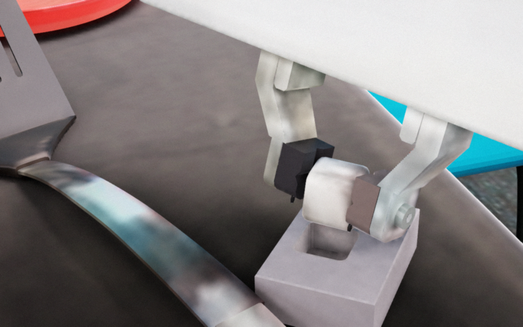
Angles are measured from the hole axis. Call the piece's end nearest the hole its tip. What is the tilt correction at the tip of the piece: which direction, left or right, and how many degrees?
Right, 6°

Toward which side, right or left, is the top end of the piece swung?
right

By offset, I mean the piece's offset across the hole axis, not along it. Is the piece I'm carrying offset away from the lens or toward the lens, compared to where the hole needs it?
It's offset toward the lens.

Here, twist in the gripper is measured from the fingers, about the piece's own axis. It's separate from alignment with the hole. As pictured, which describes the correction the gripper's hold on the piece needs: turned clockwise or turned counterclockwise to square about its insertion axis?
It needs to be turned clockwise.

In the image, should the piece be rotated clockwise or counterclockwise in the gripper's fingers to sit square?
clockwise

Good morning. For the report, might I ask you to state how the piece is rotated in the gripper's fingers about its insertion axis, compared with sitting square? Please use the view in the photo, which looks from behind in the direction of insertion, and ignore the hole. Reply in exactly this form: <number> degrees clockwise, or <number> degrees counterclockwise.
22 degrees counterclockwise

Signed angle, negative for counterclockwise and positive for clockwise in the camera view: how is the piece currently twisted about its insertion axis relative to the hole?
-4°

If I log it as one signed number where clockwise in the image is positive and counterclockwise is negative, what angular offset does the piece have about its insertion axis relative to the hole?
-4°

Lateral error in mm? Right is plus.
2 mm

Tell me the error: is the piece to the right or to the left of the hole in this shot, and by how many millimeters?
To the right, 2 millimeters

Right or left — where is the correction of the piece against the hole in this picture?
Left

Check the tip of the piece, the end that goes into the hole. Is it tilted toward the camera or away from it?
Toward the camera

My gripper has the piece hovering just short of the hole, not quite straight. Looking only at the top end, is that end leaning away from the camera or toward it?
Away from the camera.

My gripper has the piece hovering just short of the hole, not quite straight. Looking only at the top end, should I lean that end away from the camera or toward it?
Toward the camera.
